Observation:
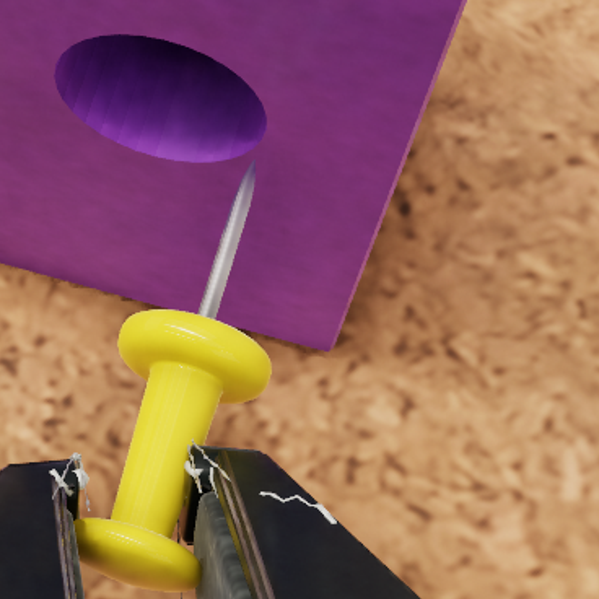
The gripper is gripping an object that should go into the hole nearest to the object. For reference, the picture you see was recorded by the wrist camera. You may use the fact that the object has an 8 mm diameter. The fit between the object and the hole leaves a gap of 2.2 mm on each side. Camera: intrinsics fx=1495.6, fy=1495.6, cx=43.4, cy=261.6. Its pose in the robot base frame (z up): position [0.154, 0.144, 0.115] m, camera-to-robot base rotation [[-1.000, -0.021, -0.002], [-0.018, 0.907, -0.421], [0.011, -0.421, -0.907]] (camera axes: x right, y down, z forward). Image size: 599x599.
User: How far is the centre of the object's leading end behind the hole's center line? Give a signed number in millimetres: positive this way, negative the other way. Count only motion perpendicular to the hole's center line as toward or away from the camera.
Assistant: -2.1
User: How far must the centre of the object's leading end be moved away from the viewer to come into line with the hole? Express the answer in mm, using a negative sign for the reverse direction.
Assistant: 2.1
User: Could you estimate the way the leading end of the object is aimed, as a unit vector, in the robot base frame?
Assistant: [-0.30, -0.95, 0.01]
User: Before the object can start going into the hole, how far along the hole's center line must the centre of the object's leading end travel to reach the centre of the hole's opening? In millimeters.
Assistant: 3.0 mm
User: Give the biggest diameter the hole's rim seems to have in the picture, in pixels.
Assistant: 220 px
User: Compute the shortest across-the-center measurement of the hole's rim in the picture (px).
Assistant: 114 px
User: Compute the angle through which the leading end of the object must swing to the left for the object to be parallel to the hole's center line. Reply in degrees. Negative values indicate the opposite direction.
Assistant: 1
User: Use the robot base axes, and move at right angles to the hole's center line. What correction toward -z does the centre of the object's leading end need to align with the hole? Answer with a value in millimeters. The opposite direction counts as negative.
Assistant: 1.8
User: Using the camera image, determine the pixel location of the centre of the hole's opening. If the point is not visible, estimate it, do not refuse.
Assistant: (159, 101)
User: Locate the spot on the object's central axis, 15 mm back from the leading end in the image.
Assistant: (177, 408)
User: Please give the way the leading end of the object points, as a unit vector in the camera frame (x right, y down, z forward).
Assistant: [0.31, -0.86, 0.39]
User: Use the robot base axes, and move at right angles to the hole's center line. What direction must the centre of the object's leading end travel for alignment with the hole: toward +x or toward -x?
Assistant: +x
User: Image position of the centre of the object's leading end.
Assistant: (254, 159)
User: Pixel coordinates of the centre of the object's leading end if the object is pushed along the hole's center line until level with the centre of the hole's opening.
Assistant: (268, 113)
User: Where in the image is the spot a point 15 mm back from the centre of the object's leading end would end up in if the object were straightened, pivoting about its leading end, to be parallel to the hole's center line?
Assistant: (182, 409)
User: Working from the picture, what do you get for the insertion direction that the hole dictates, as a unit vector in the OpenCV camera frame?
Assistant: [0.30, -0.86, 0.40]
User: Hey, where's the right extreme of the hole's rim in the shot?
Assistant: (265, 133)
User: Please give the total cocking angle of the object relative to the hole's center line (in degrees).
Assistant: 1°
